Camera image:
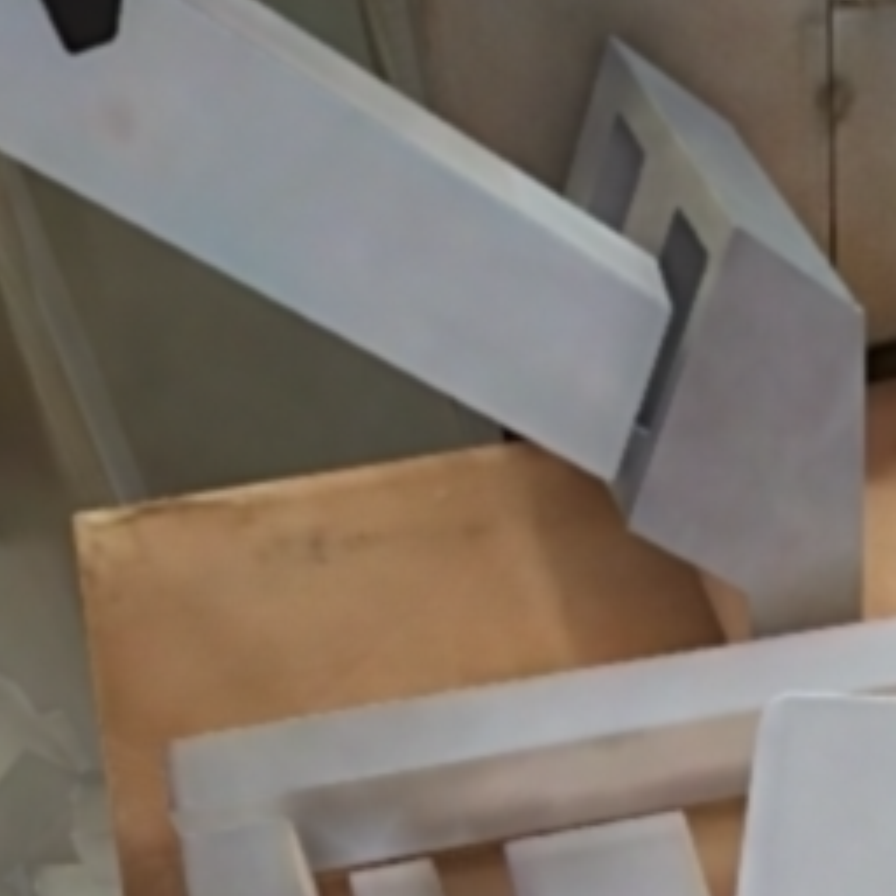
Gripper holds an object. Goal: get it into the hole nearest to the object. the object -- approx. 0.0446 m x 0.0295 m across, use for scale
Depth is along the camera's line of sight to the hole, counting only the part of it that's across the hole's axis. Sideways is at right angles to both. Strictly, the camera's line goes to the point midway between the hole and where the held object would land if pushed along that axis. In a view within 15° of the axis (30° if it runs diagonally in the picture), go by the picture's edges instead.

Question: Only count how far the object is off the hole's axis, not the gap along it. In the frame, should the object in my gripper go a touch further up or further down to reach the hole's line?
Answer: up
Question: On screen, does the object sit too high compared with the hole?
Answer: No
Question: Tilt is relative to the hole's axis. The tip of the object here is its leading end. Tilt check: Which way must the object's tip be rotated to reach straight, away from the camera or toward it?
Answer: The tip must be rotated 5° away from the camera.
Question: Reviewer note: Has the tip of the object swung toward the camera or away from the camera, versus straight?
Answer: The tip has swung 5° toward the camera.
